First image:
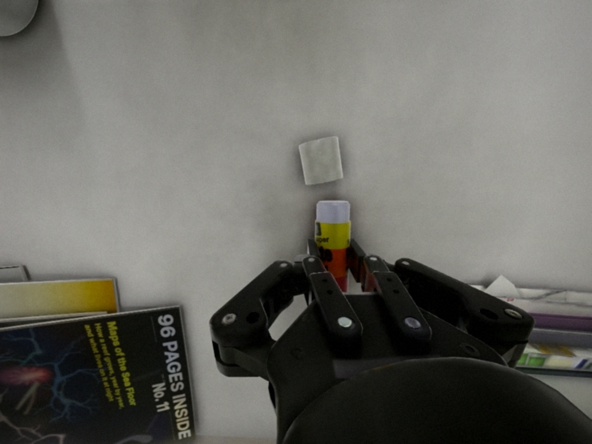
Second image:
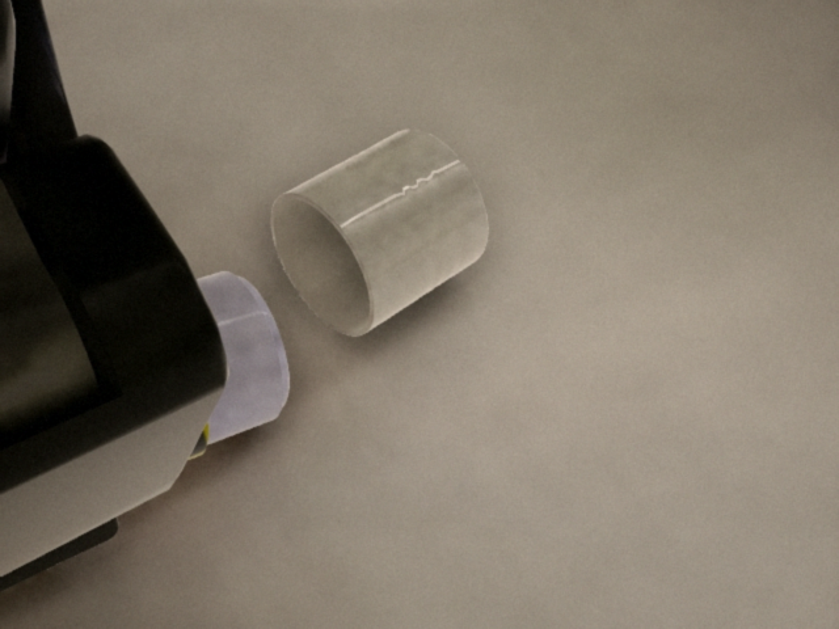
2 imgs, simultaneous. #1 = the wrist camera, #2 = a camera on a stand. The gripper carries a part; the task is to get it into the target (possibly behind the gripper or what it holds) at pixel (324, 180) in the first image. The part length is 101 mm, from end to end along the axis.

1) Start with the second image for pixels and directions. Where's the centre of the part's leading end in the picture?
(257, 342)
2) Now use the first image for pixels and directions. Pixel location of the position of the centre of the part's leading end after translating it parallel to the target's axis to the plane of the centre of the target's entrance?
(329, 179)
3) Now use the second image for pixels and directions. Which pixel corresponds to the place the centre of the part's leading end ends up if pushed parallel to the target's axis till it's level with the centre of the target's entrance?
(338, 292)
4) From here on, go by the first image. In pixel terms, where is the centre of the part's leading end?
(333, 201)
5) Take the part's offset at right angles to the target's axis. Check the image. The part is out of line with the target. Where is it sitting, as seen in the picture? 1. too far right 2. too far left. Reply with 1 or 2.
1
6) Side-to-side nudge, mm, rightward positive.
-5 mm
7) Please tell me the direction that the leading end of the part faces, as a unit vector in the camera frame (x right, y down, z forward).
[-0.01, -0.98, -0.18]
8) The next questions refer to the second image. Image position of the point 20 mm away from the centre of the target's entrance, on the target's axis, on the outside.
(230, 320)
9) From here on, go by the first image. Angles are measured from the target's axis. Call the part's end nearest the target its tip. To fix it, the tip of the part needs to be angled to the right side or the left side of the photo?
It needs to be angled to the left side.
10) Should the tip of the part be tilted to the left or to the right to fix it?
The tip should be tilted to the left.
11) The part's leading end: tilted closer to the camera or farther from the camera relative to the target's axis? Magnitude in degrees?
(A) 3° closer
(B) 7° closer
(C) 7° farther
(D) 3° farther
C
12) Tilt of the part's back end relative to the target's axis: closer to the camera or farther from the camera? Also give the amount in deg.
Closer, 7°
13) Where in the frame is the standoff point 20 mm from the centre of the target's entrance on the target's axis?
(327, 205)
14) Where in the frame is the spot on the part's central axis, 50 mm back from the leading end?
(331, 259)
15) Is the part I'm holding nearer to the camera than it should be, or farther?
It's farther than it should be.
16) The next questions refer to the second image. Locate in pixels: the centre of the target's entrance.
(320, 266)
